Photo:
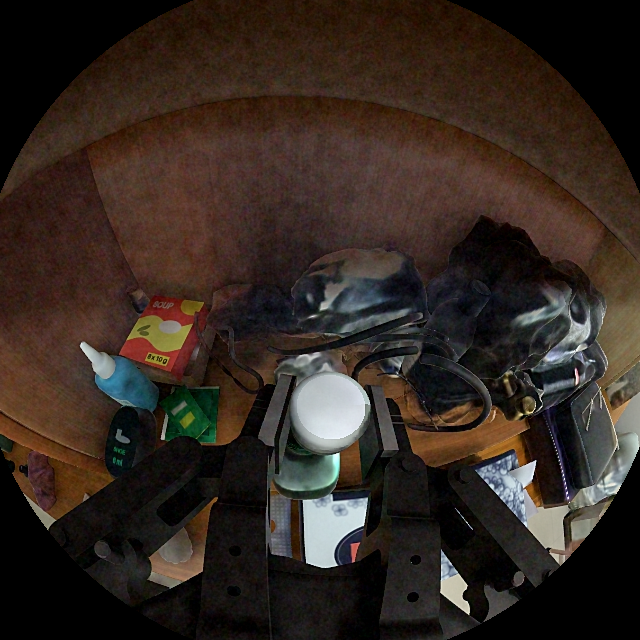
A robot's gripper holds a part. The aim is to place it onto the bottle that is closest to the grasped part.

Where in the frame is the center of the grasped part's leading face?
(324, 422)
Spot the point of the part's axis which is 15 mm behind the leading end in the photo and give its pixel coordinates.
(328, 412)
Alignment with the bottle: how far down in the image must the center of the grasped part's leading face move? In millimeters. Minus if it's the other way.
0
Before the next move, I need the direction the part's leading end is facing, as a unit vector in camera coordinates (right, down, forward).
[-0.08, 0.63, 0.77]
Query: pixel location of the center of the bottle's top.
(304, 426)
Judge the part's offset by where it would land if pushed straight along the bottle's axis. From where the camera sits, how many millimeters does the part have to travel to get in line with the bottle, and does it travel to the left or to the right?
9 mm, to the left
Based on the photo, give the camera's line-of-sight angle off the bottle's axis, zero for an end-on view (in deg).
13.5
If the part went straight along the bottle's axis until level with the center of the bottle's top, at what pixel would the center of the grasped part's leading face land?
(323, 426)
